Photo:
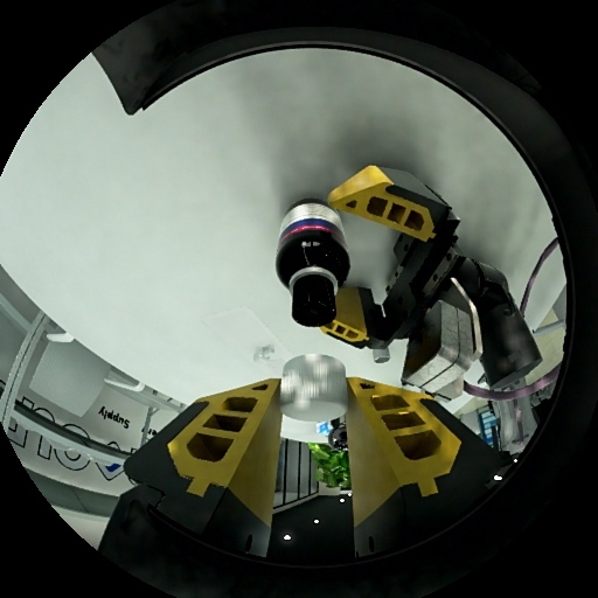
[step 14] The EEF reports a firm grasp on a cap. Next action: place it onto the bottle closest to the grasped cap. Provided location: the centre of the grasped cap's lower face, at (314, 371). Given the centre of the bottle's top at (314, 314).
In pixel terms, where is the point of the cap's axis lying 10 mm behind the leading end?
(313, 391)
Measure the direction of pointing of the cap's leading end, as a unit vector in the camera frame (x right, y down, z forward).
[0.05, -0.66, 0.75]
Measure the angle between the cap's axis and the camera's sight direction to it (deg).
60 degrees
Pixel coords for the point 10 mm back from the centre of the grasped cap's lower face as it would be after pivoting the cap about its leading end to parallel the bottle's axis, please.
(314, 392)
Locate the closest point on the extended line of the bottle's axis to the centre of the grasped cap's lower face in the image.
(314, 370)
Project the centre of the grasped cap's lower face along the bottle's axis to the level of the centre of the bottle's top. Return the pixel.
(313, 315)
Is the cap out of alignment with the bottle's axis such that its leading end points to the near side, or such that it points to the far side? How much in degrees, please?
far side, 8 degrees
